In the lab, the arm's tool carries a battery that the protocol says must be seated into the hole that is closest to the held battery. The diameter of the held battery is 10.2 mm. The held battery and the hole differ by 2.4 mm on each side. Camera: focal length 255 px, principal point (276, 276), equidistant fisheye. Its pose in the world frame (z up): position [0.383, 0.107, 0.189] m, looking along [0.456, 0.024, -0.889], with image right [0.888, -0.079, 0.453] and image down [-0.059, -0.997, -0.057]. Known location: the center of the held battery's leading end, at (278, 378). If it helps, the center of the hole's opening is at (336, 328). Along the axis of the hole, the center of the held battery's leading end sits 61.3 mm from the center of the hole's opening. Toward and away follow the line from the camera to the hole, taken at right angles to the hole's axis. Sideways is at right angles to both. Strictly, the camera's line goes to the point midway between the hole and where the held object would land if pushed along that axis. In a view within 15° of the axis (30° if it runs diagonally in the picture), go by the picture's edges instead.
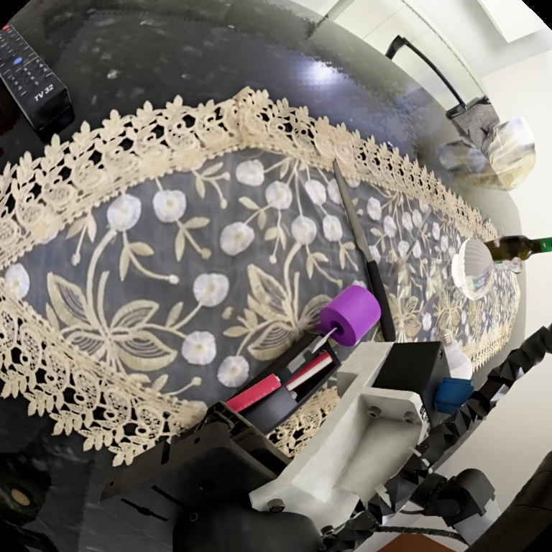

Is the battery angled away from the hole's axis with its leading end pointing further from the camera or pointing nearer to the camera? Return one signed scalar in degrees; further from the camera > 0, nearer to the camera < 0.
-12
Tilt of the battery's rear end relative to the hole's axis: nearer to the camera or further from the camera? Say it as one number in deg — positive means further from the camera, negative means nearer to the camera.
12
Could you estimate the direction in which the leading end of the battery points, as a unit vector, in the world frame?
[0.86, 0.46, 0.24]
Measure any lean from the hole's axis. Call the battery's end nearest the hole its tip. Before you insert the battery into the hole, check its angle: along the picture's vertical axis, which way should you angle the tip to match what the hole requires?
Up
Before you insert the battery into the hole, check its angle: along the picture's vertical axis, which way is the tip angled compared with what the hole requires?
Down
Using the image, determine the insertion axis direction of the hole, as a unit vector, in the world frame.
[0.89, 0.45, 0.00]
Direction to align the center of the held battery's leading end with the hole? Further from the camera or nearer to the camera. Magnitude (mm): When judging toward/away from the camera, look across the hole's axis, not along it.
further, 1.7 mm
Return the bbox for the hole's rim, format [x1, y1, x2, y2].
[329, 320, 344, 335]
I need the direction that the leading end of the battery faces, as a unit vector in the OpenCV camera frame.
[0.83, -0.52, 0.19]
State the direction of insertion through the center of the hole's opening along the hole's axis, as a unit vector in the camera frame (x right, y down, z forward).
[0.76, -0.50, 0.42]
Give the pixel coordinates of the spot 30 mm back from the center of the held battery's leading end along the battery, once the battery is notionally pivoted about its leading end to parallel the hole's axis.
(244, 404)
